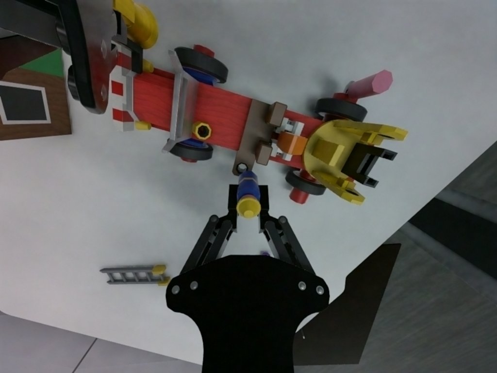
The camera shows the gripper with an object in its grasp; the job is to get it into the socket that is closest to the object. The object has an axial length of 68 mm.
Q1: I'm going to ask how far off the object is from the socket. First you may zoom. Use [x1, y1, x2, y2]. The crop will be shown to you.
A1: [200, 140, 300, 240]
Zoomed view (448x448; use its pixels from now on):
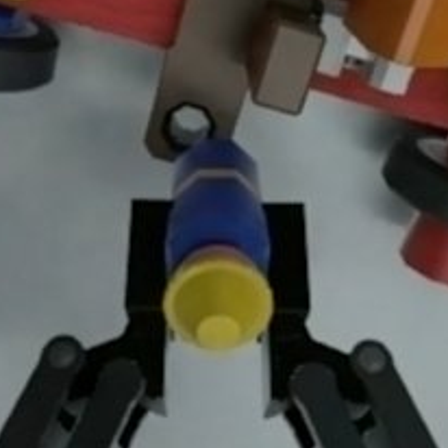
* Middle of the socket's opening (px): (188, 129)
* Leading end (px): (215, 147)
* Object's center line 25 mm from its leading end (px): (216, 196)
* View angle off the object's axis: 22°
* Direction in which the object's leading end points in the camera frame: [-0.01, -0.44, 0.90]
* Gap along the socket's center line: 4.4 mm
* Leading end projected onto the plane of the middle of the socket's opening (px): (215, 141)
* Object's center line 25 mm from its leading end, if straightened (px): (213, 189)
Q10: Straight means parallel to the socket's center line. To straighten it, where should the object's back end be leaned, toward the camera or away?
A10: It should be leaned toward the camera.
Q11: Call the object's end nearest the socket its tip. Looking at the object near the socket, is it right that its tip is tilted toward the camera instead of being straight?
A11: Yes
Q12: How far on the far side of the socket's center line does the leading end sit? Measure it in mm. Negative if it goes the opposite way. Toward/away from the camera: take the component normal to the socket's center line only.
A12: 2.1
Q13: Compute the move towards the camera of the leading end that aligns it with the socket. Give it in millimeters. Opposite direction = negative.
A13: 2.1
